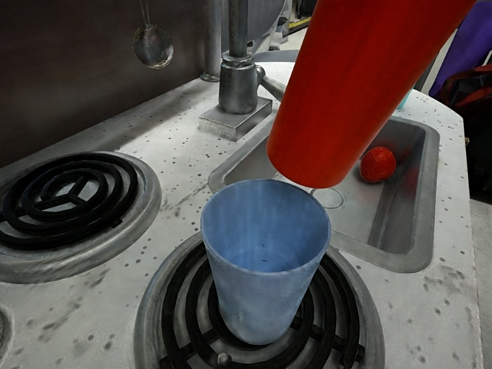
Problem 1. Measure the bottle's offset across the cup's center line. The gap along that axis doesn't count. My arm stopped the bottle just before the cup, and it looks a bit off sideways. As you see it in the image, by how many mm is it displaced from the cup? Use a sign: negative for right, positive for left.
-11.6 mm
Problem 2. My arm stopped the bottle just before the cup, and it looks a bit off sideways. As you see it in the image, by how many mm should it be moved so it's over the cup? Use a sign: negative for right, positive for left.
+11.6 mm
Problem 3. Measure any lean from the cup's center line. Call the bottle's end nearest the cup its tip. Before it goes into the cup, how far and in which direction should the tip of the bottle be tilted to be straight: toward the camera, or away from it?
7° toward the camera
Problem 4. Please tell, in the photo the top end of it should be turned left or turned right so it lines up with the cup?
left
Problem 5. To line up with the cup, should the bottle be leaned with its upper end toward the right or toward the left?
Its upper end should be leaned toward the left.
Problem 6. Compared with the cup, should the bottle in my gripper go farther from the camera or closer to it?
It should go closer to the camera.
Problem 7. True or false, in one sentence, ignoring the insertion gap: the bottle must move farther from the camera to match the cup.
False, it must not move farther from the camera.
